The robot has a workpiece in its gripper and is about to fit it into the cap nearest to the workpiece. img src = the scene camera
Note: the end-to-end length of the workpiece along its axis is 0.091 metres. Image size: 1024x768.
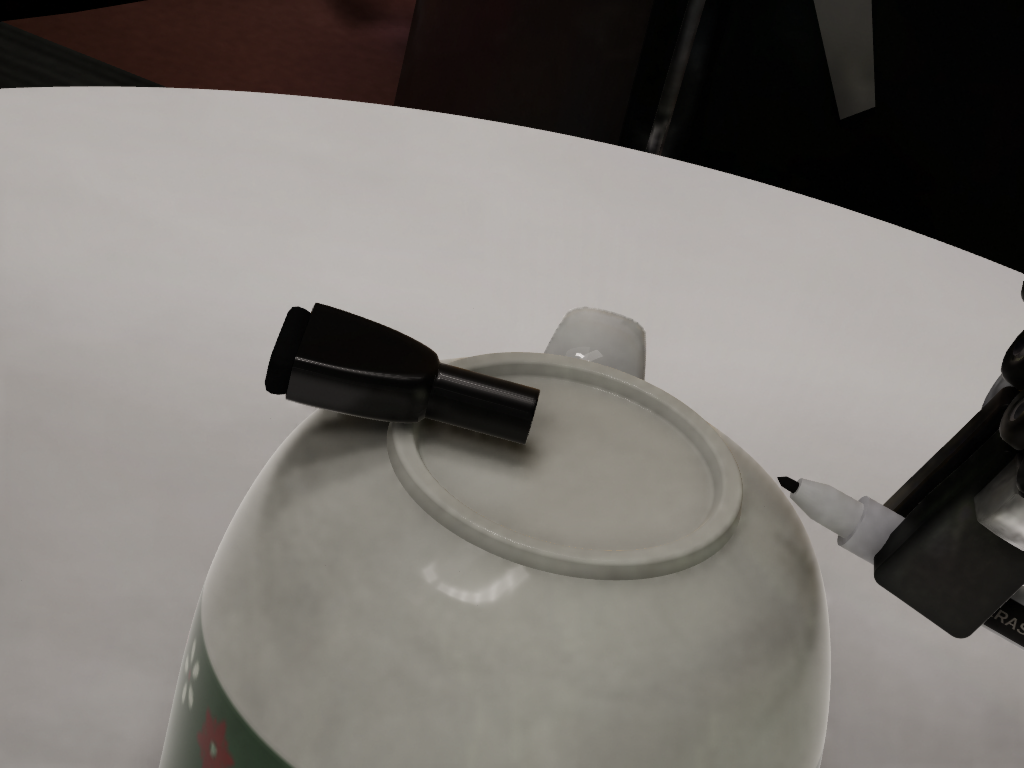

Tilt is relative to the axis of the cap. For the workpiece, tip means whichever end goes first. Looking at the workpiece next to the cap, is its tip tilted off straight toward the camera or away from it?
Its tip is tilted off toward the camera.

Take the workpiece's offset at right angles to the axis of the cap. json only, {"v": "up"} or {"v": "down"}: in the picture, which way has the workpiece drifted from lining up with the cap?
{"v": "up"}

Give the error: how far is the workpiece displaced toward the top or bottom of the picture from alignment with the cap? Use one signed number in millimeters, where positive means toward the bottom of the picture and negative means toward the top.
-1 mm

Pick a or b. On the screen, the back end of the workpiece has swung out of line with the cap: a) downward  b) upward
a

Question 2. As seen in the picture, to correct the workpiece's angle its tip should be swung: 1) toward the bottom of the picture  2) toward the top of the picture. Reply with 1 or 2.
1

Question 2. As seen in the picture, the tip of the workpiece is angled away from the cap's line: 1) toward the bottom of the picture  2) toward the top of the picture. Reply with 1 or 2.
2
